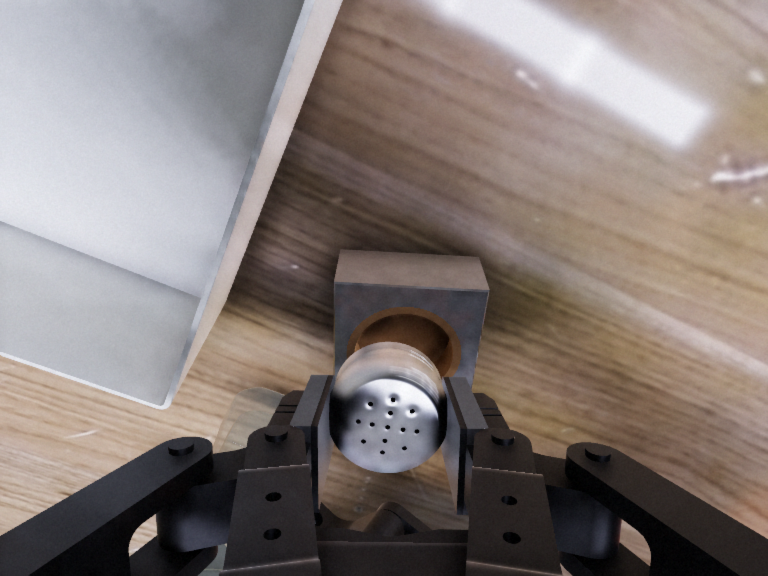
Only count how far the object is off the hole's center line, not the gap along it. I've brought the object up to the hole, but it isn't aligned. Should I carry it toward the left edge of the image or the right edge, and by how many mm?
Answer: The right edge, 5.2 mm
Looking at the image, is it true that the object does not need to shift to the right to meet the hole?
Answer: No
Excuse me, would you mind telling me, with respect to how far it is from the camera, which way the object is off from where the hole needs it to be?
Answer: Too near the camera
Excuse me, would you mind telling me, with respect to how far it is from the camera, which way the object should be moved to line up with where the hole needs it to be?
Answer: Farther from the camera
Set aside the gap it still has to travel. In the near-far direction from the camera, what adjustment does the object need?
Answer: Move it farther from the camera.
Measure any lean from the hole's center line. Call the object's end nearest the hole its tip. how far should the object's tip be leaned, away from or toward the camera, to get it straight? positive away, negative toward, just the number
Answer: -15°
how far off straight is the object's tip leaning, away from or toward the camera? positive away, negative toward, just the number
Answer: +15°
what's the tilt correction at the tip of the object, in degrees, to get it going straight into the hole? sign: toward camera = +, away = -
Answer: +15°
